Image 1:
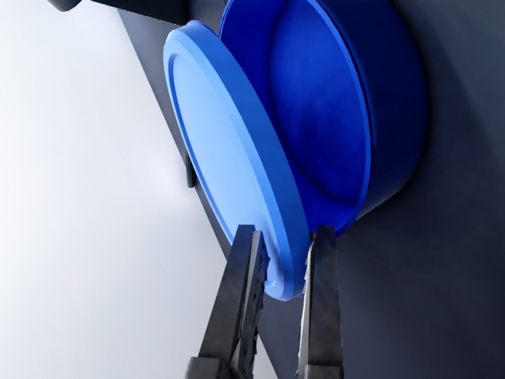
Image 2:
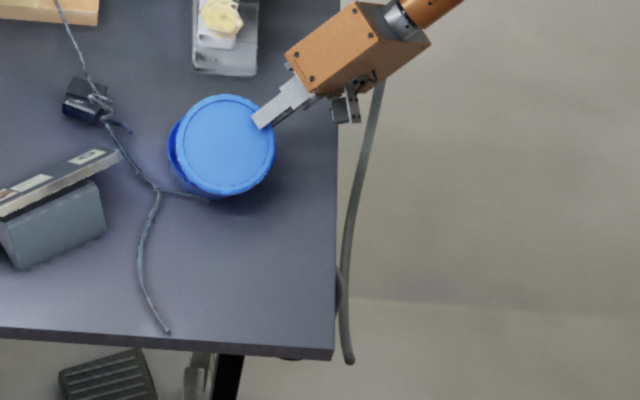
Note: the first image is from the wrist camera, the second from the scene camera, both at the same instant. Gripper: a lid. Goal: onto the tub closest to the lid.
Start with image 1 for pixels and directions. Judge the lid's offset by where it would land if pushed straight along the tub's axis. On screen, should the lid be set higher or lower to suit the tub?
higher
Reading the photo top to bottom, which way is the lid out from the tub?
Toward the bottom
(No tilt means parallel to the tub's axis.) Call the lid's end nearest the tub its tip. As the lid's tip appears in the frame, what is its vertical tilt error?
Tip tilted up
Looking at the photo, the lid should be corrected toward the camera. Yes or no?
Yes
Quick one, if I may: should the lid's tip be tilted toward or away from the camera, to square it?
Away
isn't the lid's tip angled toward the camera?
yes
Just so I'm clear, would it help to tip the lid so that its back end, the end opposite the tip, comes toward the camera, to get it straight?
Yes
